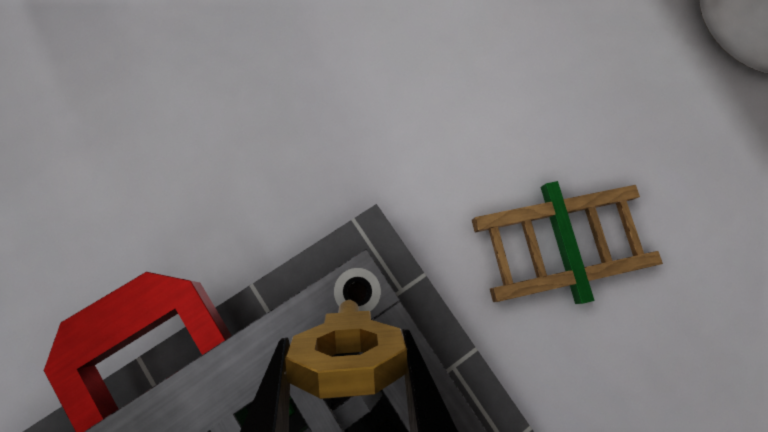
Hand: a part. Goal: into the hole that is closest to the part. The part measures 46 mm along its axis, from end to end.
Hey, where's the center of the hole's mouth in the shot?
x=357, y=291

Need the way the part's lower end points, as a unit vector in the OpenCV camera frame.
[-0.07, -0.14, 0.99]

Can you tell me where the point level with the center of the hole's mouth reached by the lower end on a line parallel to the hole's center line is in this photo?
x=348, y=305

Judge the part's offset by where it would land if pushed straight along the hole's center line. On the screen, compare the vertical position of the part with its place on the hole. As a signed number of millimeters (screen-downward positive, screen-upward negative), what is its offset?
+4.5 mm

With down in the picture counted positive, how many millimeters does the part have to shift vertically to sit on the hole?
-4.5 mm

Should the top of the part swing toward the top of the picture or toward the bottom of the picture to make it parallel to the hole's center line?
up

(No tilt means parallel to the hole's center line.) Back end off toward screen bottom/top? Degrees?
Toward screen bottom, 20.5°

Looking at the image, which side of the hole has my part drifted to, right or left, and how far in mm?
Left, 2.7 mm

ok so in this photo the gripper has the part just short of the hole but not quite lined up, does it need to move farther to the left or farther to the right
farther to the right

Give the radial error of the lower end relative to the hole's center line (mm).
5.3 mm
